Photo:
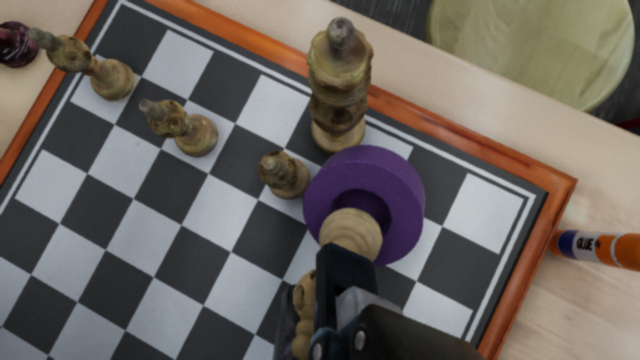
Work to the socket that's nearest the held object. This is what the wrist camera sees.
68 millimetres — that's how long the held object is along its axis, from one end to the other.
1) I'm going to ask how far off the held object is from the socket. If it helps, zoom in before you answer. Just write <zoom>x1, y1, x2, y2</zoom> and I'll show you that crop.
<zoom>210, 110, 460, 360</zoom>
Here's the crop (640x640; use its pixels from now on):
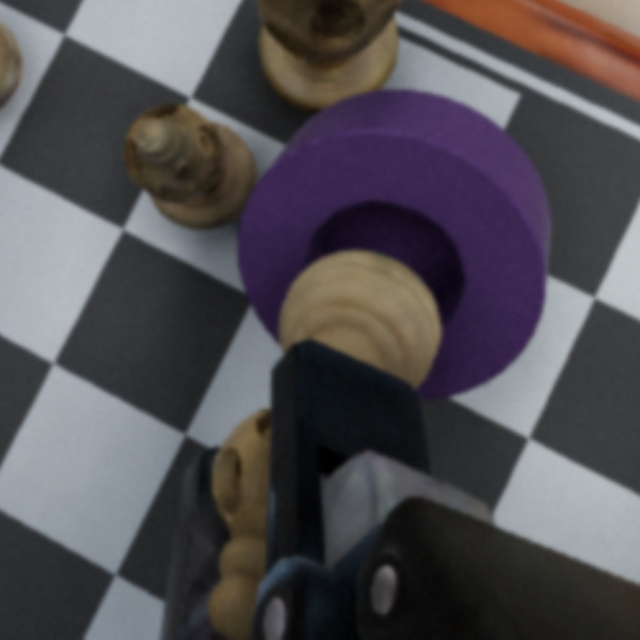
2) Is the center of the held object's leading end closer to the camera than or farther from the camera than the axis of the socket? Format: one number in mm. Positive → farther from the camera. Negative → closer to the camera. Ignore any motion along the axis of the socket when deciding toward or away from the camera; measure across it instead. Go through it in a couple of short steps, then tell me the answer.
Leading end at (364, 316), socket at (383, 275)
Gap along the axis ≈ 10.0 mm
Pushed straight in, it lands at (375, 287)
Its miss has a component of 13.9 px farther from the camera
Scale that way ≈ 4.35 px/mm
Offset = 13.9 / 4.35 = 3.2 mm
Final answer: 3.2
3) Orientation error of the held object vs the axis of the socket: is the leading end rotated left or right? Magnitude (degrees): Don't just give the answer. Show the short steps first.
Leading end at (364, 316)
50 mm back along its center line: (277, 518)
If it were straight, that would be at (282, 518)
The difference has a component of 5.1 px left
At about 7.48 px/mm, that's 5.1 / 7.48 = 0.7 mm
Its tail end leans asin(0.7 / 50) = 1° that way, so its leading end points right
Final answer: Right, 1°
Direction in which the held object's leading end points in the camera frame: [0.31, -0.42, 0.85]
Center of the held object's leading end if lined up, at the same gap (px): (371, 303)
